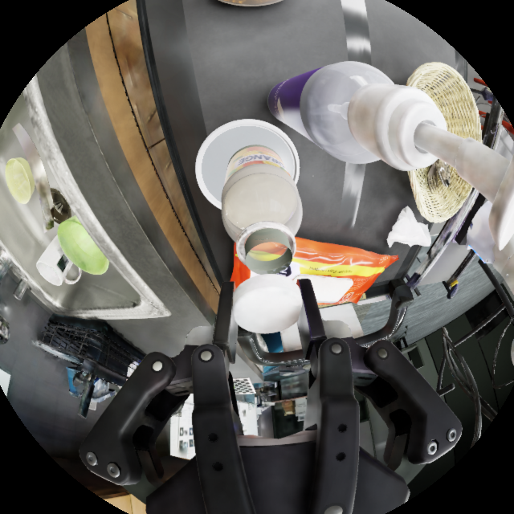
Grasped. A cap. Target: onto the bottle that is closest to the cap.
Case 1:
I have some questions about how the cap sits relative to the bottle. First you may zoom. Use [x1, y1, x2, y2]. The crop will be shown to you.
[200, 190, 340, 330]
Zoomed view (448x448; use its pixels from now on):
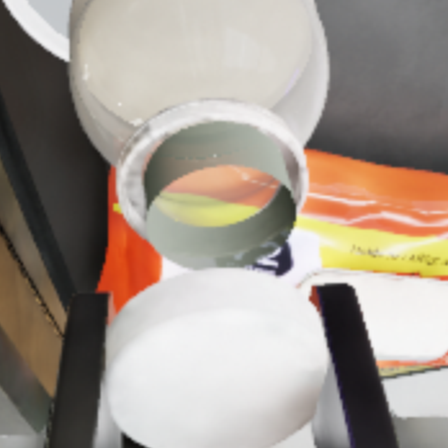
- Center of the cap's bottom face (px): (215, 352)
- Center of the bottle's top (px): (213, 195)
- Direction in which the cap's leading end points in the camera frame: [-0.06, -0.58, 0.81]
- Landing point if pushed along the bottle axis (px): (200, 220)
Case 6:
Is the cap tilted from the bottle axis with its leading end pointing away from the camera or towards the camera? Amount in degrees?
10 deg away
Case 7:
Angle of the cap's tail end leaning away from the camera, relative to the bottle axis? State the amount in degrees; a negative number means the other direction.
-10
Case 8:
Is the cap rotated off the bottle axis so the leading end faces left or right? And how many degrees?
1 deg left
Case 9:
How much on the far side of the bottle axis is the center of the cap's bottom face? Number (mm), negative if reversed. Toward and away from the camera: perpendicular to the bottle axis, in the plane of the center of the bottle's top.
6
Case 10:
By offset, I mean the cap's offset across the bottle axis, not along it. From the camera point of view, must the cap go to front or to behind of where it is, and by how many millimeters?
To front, 6 mm
